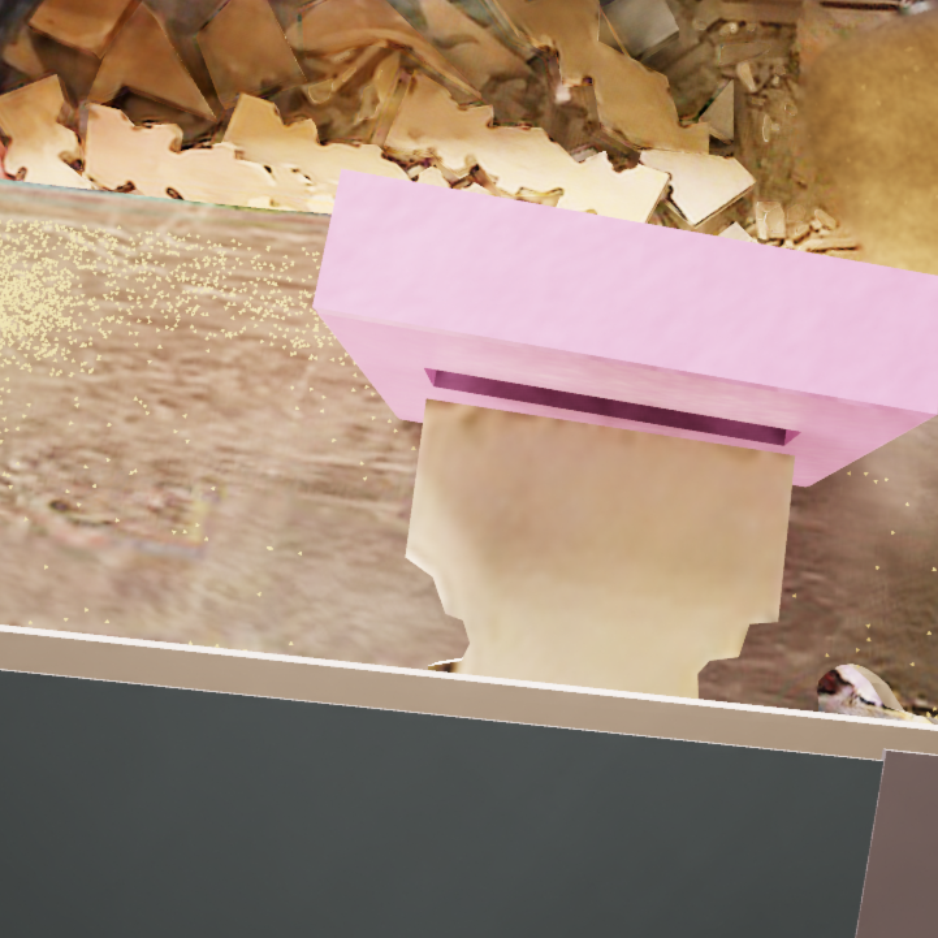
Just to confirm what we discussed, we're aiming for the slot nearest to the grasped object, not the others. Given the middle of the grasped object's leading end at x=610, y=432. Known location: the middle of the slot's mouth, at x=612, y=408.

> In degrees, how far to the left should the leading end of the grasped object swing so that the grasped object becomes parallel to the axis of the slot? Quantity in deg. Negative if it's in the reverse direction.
-1
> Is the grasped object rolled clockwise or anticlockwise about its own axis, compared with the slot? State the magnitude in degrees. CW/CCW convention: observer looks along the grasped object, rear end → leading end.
0 degrees
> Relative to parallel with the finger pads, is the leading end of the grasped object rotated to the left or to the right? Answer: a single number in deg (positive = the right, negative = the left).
2
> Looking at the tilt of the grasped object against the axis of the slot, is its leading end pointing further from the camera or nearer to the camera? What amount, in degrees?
further, 1 degree
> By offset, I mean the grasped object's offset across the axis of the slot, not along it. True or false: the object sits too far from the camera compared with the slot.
False
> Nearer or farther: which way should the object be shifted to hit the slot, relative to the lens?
Farther
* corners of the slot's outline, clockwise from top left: x=423, y=367, x=802, y=431, x=784, y=446, x=433, y=386
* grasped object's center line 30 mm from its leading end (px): x=586, y=599
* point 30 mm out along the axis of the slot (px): x=585, y=571
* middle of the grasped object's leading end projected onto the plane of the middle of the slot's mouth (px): x=615, y=404
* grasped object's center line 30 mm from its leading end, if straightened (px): x=583, y=599
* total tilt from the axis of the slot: 1 degree
